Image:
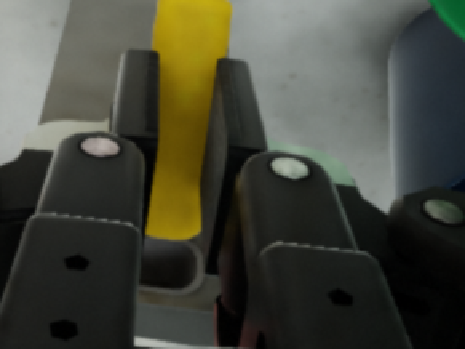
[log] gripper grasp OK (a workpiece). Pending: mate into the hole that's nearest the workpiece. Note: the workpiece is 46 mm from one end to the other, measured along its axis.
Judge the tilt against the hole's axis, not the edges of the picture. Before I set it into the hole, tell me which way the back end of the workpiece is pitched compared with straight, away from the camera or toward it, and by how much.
Away from the camera by 33°

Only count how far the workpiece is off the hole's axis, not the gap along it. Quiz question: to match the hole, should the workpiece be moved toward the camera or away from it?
Away from it

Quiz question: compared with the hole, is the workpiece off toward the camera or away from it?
Toward it
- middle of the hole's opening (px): [158, 262]
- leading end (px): [163, 235]
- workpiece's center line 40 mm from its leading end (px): [193, 20]
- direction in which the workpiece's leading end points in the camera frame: [-0.13, 0.99, 0.07]
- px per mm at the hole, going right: 5.1
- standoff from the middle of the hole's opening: 13.0 mm
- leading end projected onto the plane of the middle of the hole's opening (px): [155, 278]
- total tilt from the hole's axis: 33°
